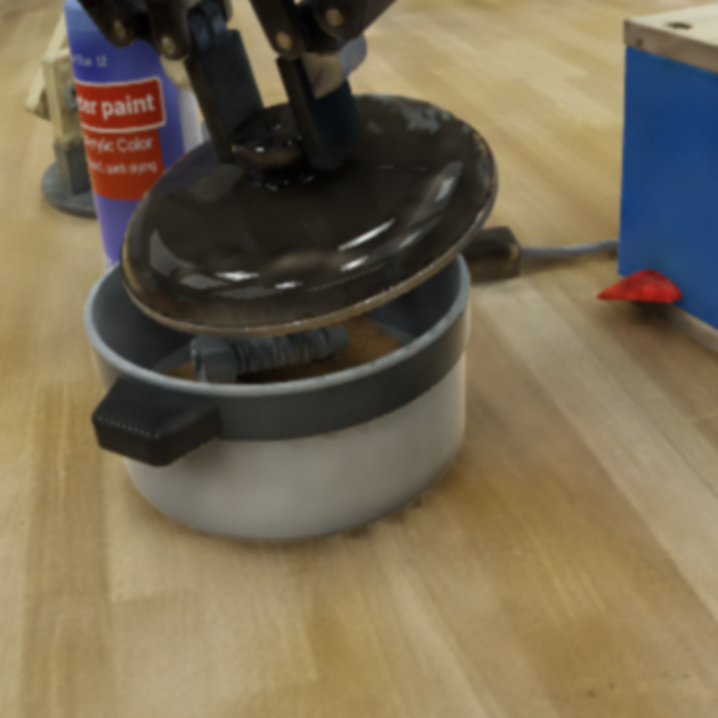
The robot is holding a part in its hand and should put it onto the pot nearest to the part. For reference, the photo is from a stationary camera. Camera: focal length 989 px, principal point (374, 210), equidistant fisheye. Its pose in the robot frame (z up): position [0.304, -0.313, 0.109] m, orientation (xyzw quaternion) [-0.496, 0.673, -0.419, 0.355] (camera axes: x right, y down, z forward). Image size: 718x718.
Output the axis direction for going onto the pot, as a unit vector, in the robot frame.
[0.00, 0.00, -1.00]

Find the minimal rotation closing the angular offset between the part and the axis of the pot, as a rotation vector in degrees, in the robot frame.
[12, 6, 0]

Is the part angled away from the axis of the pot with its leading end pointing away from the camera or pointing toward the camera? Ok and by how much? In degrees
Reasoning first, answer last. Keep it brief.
If it were straight, the part would be seen about 67° from end-on
It's seen about 60° from end-on
Its top leans 67 - 60 = 7° toward the camera, so its leading end points away from the camera
So: Away, 7 degrees

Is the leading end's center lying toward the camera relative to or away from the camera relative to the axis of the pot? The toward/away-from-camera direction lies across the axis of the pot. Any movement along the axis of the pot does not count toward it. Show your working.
Leading end at (306, 211), pot at (274, 281)
Gap along the axis ≈ 20.5 mm
Pushed straight on, it lands at (311, 268)
Its miss has a component of 9.0 px away from the camera
Scale that way ≈ 1.38 px/mm
Offset = 9.0 / 1.38 = 6.5 mm
So: Away

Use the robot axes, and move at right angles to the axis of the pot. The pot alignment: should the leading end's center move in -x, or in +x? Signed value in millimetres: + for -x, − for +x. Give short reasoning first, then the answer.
Move right ≈ -12.4 mm, along [-0.14, -0.99, 0.00]
Move away from the camera ≈ -6.5 mm, along [0.99, -0.14, 0.00]
x: -12.4 × -0.14 + -6.5 × 0.99 = -4.7 mm
So: 4.7

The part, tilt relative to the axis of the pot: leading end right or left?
Right

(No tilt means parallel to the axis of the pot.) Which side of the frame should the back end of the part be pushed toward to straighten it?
Right

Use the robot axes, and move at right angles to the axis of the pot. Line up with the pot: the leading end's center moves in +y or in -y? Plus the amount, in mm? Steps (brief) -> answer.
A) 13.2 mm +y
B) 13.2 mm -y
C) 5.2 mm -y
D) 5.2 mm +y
Move right ≈ -12.4 mm, along [-0.14, -0.99, 0.00]
Move away from the camera ≈ -6.5 mm, along [0.99, -0.14, 0.00]
y: -12.4 × -0.99 + -6.5 × -0.14 = 13.2 mm
So: A
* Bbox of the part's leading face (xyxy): [124, 114, 498, 341]
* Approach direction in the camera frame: [0.06, 0.92, 0.40]
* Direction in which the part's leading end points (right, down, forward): [0.24, 0.82, 0.52]
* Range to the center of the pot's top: 31.9 cm
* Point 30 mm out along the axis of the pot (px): (265, 195)
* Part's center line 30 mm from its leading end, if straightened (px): (297, 122)
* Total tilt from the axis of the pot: 13 degrees
